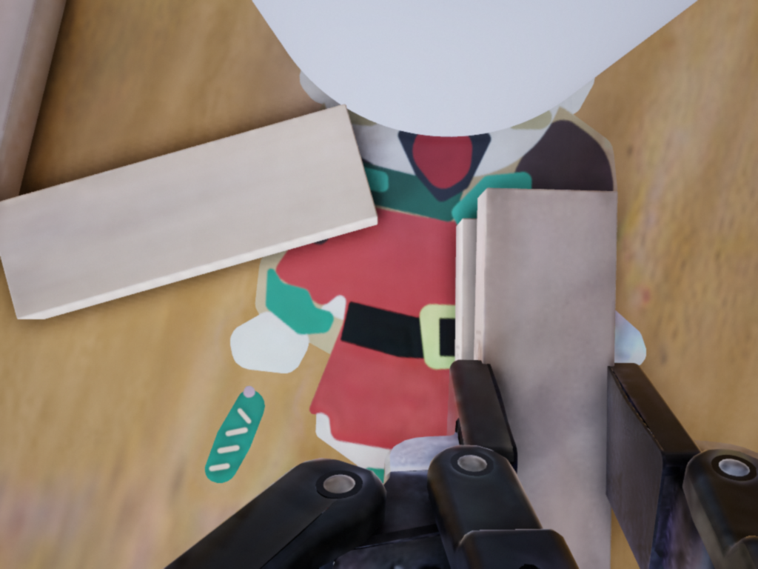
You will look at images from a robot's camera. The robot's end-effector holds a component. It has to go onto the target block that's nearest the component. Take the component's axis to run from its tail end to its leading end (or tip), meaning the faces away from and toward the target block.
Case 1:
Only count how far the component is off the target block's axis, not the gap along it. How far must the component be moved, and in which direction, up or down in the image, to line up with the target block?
3.2 mm down
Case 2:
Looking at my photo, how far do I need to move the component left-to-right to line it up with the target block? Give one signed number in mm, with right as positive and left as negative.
-2.1 mm
